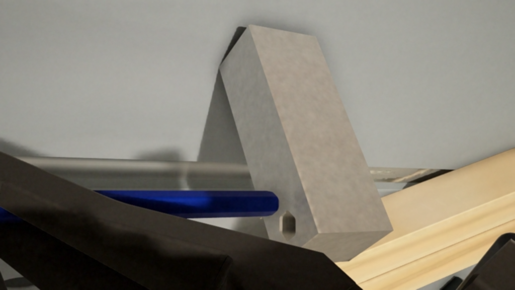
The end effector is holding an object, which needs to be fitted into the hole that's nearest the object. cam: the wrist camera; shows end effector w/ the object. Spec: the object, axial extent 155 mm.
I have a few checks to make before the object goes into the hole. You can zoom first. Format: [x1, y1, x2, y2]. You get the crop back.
[190, 130, 350, 290]
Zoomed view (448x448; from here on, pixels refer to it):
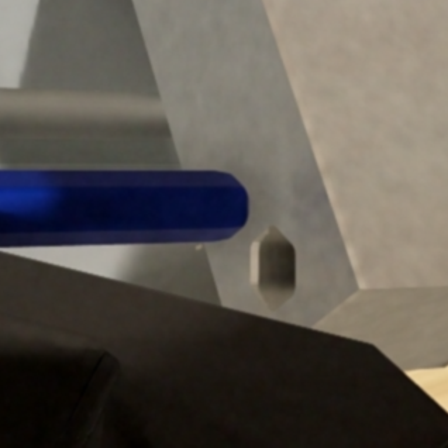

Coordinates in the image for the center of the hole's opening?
[272, 268]

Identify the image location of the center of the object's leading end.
[238, 205]

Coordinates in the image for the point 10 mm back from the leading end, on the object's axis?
[149, 206]

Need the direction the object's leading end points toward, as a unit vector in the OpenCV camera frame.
[0.82, 0.05, 0.57]

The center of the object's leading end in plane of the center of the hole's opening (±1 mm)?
No

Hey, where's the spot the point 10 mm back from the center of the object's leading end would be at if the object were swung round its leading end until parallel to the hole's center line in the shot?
[147, 206]

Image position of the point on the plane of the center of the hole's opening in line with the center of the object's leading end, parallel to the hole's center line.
[281, 205]

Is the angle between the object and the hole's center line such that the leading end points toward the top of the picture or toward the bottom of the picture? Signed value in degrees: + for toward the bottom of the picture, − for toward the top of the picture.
0

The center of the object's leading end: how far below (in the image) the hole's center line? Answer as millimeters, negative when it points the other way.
-5.9

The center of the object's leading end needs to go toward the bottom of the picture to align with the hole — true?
Yes

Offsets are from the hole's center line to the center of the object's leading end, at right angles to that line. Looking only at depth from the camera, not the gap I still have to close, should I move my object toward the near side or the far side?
Toward the far side.
